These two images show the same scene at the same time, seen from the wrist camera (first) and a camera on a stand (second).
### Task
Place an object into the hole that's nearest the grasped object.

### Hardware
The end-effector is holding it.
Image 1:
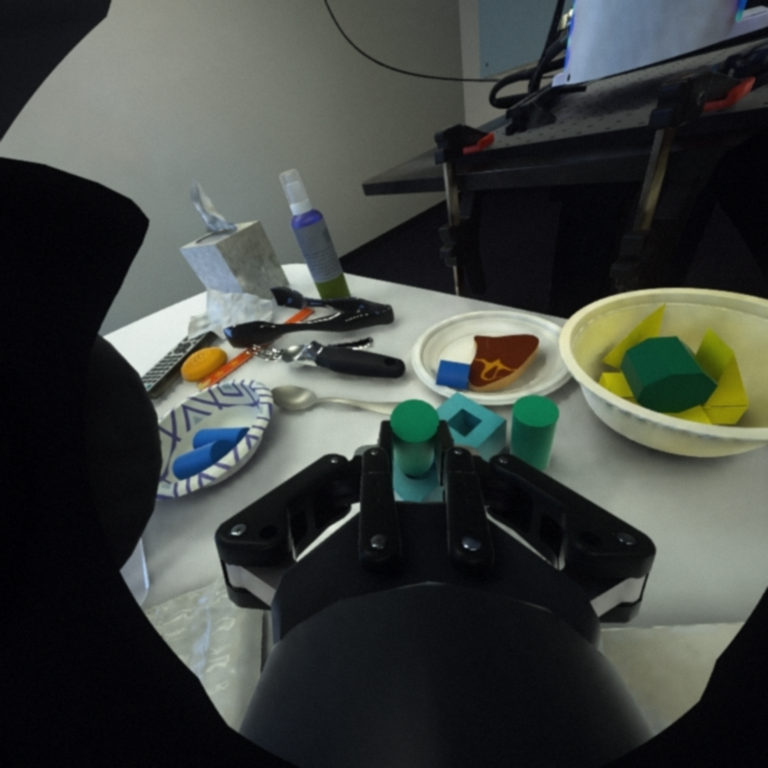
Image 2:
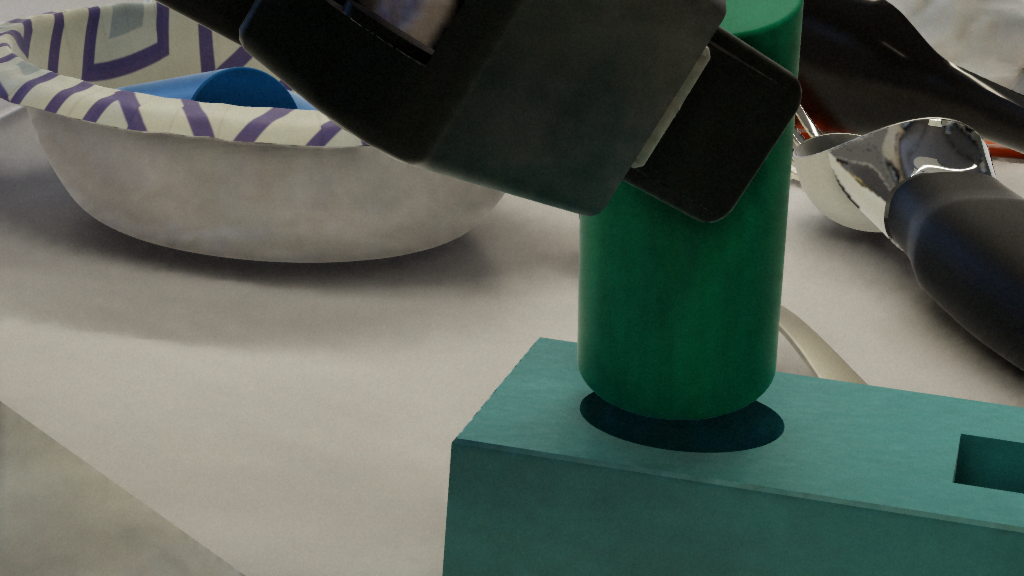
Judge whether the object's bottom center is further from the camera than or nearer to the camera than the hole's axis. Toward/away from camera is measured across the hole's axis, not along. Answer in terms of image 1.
Further
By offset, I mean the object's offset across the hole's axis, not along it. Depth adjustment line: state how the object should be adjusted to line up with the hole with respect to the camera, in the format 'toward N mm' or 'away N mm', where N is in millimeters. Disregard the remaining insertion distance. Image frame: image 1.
toward 1.2 mm
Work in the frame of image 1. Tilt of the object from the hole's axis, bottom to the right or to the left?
Left
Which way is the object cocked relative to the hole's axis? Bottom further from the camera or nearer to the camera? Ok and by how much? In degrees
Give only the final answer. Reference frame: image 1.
Further, 14.8 degrees
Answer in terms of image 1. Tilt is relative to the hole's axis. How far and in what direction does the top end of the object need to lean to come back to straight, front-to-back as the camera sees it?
14.8° away from the camera
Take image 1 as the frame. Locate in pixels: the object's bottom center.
[413, 456]
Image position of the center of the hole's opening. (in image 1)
[419, 461]
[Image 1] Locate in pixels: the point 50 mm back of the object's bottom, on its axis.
[414, 426]
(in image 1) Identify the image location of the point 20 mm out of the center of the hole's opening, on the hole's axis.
[414, 446]
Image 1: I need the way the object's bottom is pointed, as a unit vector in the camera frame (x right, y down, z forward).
[0.07, 0.56, 0.83]
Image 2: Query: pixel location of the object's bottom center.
[676, 363]
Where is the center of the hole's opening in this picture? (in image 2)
[681, 415]
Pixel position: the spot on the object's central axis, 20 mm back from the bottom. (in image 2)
[681, 244]
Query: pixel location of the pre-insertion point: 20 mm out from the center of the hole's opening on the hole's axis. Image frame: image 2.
[695, 281]
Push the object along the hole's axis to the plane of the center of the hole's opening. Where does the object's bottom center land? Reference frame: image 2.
[671, 408]
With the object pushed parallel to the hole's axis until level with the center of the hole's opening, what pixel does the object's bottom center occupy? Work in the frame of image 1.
[415, 461]
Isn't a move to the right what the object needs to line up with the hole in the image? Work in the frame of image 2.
Yes
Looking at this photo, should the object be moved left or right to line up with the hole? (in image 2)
It should be moved right.
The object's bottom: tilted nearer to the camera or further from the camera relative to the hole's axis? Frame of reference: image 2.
Further
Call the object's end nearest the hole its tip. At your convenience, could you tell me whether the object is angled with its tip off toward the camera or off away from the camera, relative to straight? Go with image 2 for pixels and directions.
Away
